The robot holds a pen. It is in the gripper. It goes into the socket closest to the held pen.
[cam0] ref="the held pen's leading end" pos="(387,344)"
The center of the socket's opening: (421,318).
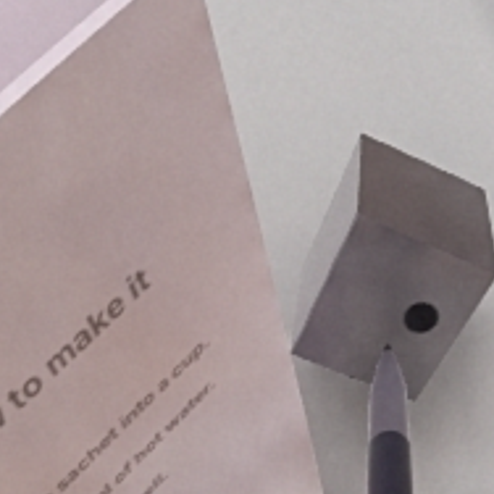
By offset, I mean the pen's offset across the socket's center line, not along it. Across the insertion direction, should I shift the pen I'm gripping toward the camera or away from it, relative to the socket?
I should shift it toward the camera.
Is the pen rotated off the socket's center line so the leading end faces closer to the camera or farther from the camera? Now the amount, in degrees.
farther, 5°
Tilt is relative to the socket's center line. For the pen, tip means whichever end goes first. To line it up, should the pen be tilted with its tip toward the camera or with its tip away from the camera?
Tilt it 5° with its tip toward the camera.
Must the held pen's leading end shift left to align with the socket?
no
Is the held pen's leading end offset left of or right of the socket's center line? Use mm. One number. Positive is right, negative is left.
-7.9
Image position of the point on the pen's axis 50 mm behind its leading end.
(388,474)
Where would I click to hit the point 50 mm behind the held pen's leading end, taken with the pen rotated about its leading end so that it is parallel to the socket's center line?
(387,492)
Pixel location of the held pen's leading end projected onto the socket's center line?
(421,320)
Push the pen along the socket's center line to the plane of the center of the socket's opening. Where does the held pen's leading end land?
(387,342)
